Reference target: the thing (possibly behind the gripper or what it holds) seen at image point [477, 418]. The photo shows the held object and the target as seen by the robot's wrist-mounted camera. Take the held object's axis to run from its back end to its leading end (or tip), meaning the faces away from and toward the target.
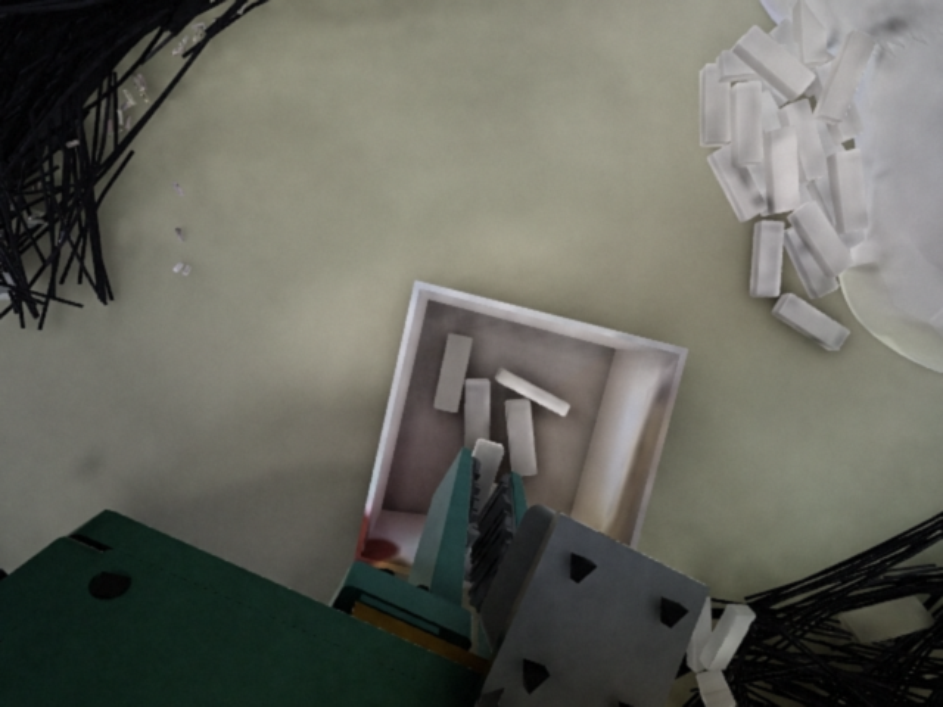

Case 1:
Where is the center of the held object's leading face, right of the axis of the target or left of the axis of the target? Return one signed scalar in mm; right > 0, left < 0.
0

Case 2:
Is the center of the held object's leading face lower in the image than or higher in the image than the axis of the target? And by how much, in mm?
21 mm lower

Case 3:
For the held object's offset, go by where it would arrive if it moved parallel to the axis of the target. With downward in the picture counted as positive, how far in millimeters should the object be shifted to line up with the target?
-21 mm

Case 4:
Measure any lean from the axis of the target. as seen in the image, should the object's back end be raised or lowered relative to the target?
it should be raised.

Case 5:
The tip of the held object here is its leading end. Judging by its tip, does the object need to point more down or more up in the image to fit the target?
down

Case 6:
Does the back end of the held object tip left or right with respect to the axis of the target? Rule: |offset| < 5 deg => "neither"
neither

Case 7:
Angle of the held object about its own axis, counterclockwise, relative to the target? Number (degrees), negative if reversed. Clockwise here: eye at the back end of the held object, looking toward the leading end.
-16

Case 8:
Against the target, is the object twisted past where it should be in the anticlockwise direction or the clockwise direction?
clockwise

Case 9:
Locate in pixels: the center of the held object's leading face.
[478, 477]

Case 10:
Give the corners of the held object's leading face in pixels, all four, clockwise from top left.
[478, 437], [503, 444], [478, 516], [454, 509]

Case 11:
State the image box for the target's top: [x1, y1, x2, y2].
[464, 380, 490, 456]

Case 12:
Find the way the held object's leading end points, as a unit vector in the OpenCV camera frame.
[-0.03, -0.21, 0.98]

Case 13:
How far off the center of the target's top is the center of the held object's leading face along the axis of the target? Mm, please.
Can't tell exactly when looking along the axis: about 5 to 25 mm. A look from the side would help.

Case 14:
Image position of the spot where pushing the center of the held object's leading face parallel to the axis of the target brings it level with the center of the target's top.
[477, 467]
